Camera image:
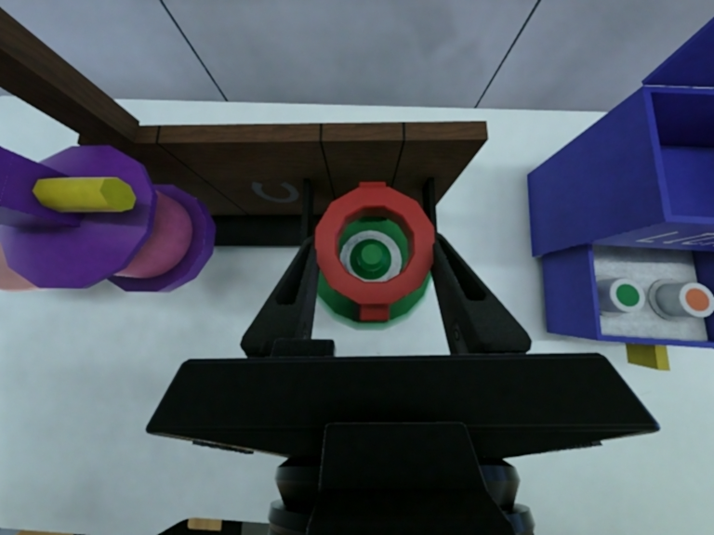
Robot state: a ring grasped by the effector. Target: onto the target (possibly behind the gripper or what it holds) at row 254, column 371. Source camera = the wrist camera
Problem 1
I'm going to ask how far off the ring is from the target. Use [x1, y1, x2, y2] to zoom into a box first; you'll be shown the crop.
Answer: [280, 140, 510, 370]
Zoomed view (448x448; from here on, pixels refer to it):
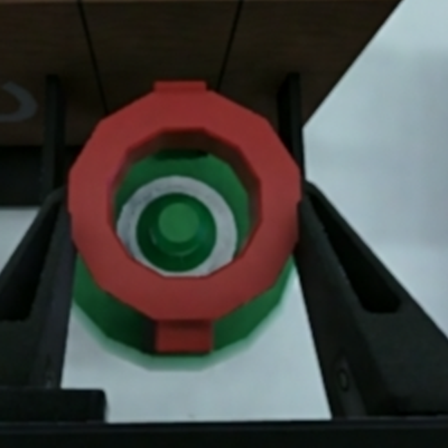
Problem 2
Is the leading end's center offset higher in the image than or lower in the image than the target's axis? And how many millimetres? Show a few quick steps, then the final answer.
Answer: Leading end at [181, 212], target at [179, 222]
Gap along the axis ≈ 22.2 mm
Pushed straight on, it lands at [177, 228]
Its miss has a component of 5.9 px down in the image
Scale that way ≈ 2.79 px/mm
Offset = 5.9 / 2.79 = 2.1 mm
So: lower, 2.1 mm
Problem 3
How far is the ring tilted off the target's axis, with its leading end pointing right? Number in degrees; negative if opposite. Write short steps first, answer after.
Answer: Leading end at [181, 212]
10 mm back along its center line: [183, 204]
If it were straight, that would be at [183, 204]
The difference has a component of 0.1 px right
At about 3.64 px/mm, that's 0.1 / 3.64 = 0.0 mm
Its top leans asin(0.0 / 10) = 0° that way
So: 0
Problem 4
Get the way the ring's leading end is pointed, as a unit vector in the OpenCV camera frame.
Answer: [0.02, 0.14, 0.99]
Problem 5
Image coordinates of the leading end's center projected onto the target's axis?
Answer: [182, 206]
